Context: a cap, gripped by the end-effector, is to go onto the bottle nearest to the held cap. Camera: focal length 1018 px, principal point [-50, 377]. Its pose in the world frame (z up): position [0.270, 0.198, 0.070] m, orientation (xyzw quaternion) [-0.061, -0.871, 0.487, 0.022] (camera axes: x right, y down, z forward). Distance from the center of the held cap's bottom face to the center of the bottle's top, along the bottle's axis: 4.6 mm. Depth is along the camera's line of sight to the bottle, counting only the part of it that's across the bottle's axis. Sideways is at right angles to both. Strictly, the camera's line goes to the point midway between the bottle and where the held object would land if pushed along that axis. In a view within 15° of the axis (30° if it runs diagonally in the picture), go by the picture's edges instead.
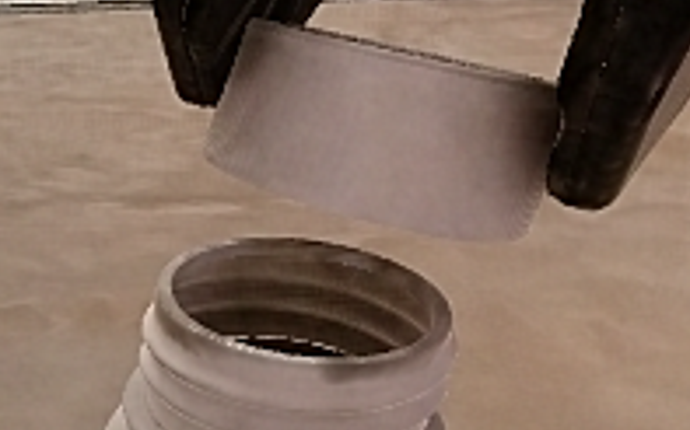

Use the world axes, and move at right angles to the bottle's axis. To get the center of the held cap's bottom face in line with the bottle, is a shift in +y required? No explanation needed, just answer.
yes

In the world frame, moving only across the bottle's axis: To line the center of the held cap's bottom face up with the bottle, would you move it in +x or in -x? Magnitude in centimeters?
0.8 cm +x

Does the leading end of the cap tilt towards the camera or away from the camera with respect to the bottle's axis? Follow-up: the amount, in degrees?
12 deg towards

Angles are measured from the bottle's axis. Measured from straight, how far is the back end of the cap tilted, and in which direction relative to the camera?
12°, away from the camera

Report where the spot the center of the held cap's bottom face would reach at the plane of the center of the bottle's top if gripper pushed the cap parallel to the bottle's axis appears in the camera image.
[346, 242]

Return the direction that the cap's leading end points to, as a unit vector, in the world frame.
[0.23, 0.11, -0.97]

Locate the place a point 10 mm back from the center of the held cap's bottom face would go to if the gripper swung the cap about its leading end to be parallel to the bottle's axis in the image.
[380, 69]

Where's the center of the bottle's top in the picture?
[299, 292]

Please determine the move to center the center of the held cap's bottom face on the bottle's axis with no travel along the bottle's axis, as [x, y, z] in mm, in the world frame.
[7.6, 8.0, 0.0]

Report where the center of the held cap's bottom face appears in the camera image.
[356, 191]

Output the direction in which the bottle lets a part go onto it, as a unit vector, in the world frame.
[0.00, 0.00, -1.00]

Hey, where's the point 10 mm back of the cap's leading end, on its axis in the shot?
[401, 68]

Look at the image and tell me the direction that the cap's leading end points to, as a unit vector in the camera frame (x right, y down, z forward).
[-0.19, 0.90, 0.40]

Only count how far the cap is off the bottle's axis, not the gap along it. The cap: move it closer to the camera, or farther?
Closer

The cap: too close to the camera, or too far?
Too far

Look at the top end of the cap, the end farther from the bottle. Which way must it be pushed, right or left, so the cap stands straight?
Left
